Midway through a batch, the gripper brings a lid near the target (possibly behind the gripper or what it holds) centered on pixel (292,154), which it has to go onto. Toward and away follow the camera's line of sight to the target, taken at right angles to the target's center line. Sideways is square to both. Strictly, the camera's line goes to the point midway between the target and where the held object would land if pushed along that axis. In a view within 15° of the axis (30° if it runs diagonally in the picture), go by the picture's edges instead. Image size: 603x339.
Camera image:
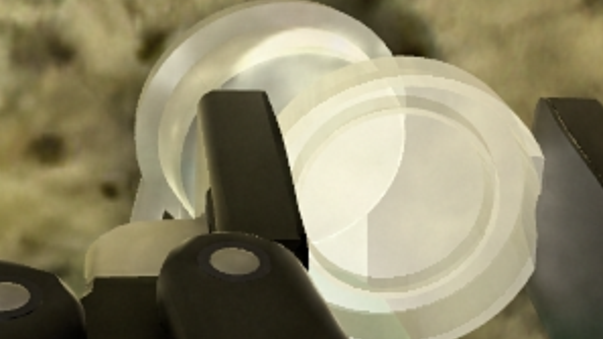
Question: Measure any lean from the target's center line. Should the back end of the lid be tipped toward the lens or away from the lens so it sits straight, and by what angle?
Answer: Away from the lens, 8°
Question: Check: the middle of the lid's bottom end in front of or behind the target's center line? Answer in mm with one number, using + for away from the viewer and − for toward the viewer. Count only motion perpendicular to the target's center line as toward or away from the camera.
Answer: 7
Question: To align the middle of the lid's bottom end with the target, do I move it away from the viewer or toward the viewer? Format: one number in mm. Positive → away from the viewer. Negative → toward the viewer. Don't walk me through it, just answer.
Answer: -7
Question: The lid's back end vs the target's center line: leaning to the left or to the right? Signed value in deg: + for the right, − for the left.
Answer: -7
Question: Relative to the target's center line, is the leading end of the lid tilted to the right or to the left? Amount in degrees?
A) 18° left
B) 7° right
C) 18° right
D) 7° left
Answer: B
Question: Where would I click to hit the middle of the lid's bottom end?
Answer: (389, 189)
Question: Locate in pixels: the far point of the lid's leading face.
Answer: (462, 292)
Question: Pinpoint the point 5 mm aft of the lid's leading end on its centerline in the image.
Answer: (398, 209)
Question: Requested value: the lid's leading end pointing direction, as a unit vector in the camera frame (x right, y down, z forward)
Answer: [-0.03, -0.33, 0.94]
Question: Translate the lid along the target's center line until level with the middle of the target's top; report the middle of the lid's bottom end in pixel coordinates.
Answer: (370, 164)
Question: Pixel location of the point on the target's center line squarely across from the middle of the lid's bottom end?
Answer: (309, 178)
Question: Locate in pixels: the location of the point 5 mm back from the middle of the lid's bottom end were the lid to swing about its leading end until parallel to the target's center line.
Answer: (406, 210)
